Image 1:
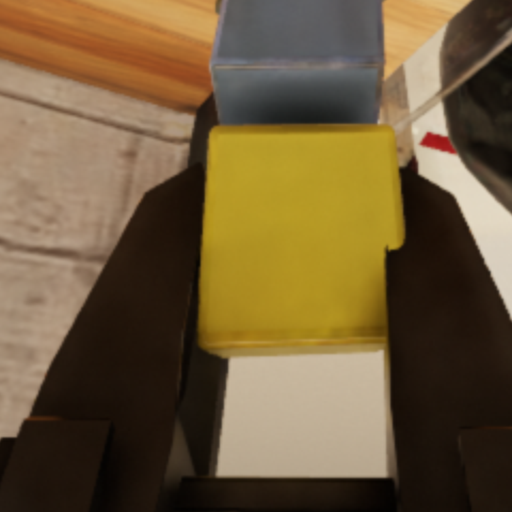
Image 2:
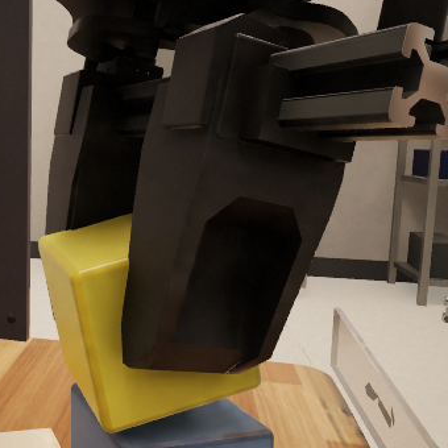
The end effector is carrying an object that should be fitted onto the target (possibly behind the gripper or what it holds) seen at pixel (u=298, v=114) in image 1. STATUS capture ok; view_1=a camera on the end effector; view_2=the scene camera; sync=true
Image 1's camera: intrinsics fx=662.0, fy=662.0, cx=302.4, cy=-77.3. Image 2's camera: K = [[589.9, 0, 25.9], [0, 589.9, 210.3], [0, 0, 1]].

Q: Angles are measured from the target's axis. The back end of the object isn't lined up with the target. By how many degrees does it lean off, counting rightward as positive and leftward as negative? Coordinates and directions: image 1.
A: +2°
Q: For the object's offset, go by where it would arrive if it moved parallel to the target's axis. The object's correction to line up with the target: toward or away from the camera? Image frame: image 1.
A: Toward
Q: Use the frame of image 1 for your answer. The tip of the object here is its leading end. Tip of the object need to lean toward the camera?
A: No
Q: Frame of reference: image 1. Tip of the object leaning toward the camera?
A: Yes
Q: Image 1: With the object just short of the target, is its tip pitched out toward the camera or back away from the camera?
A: Out toward the camera
